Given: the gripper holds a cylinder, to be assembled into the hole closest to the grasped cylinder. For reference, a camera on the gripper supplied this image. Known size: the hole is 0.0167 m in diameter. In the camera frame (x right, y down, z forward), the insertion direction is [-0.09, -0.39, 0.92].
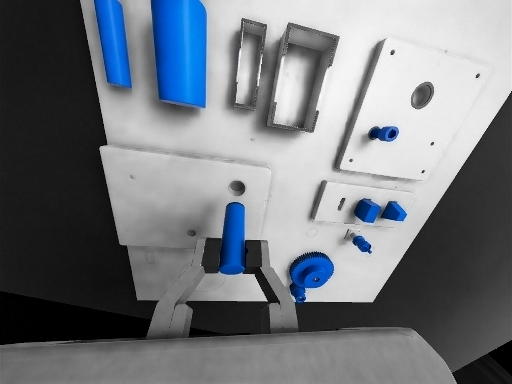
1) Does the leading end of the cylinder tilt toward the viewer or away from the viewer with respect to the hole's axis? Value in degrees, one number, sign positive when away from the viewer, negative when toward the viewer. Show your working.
Leading end at (235, 208)
30 mm back along its center line: (233, 241)
If it were straight, that would be at (234, 230)
The difference has a component of 13.1 px away from the viewer
At about 1.21 px/mm, that's 13.1 / 1.21 = 10.8 mm
Its tail end leans asin(10.8 / 30) = 21° that way, so its leading end points toward the viewer
Answer: -21

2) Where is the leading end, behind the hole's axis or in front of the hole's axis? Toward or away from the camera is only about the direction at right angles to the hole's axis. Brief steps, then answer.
Leading end at (235, 208), hole at (236, 188)
Gap along the axis ≈ 31.7 mm
Pushed straight in, it lands at (236, 193)
Its miss has a component of 4.4 px away from the viewer
Scale that way ≈ 0.92 px/mm
Offset = 4.4 / 0.92 = 4.8 mm
Answer: Behind

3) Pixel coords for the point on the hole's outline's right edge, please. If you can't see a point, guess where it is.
(245, 189)

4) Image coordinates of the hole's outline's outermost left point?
(228, 188)

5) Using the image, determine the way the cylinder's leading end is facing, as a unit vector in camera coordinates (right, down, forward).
[-0.05, -0.69, 0.72]

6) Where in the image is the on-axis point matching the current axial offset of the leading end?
(235, 202)
